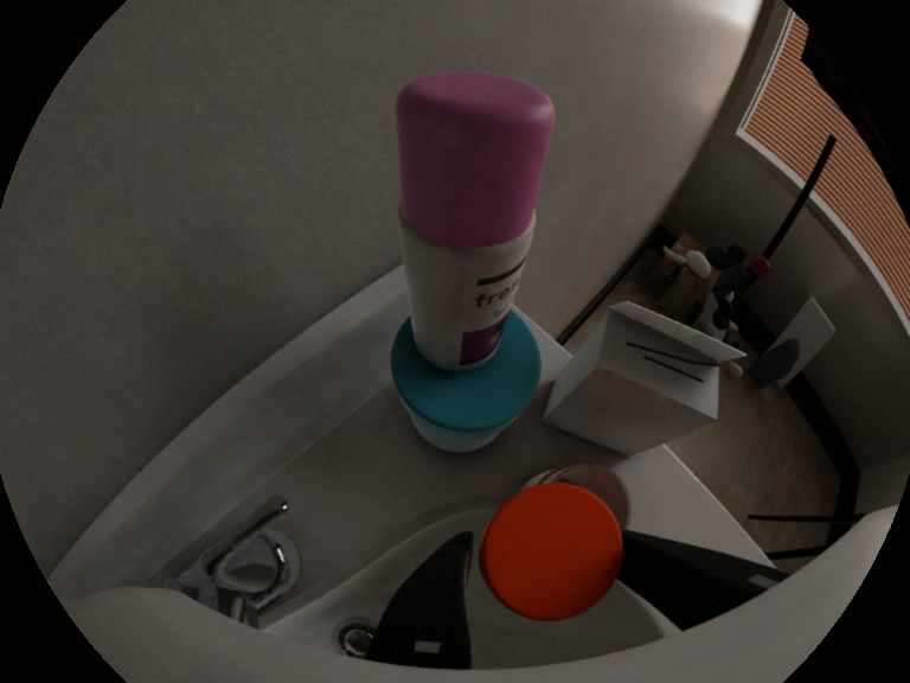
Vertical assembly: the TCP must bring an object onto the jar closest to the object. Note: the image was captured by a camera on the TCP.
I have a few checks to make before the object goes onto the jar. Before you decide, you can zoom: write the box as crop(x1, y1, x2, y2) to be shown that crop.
crop(330, 283, 730, 683)
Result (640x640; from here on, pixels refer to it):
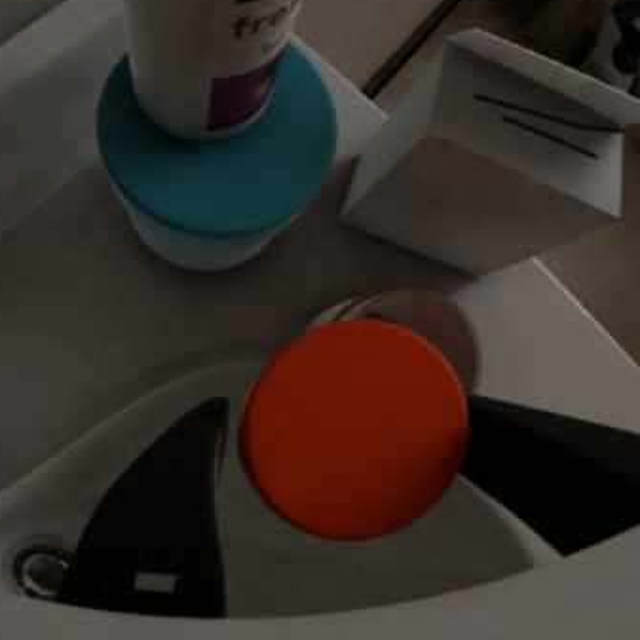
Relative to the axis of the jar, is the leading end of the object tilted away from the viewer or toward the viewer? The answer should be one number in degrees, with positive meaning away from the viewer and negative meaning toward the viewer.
5
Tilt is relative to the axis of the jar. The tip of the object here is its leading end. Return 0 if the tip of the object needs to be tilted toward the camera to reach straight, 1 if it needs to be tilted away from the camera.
0
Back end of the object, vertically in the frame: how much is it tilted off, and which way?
10°, up
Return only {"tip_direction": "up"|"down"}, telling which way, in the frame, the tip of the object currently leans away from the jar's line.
{"tip_direction": "down"}
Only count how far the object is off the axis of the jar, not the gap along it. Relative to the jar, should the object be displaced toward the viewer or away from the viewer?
Away from the viewer
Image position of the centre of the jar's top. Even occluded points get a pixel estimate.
[412, 368]
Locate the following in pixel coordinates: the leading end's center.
[344, 432]
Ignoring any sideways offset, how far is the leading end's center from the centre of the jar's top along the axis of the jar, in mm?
16.3 mm
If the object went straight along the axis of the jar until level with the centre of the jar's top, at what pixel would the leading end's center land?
[327, 425]
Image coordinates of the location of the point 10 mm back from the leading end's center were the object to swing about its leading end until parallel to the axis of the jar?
[356, 437]
